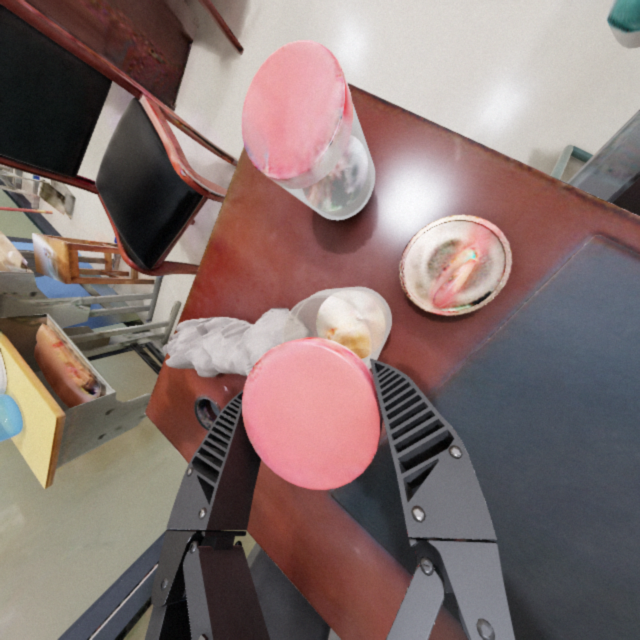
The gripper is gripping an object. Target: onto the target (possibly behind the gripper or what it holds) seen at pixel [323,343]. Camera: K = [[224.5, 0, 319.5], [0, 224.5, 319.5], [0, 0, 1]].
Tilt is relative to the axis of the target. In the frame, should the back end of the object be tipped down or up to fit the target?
down
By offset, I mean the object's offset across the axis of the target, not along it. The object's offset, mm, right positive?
7.4 mm
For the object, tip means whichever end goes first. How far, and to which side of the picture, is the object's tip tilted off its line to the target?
4° to the left
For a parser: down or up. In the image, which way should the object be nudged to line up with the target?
up
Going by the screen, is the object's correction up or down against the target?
The correction is up on the screen.
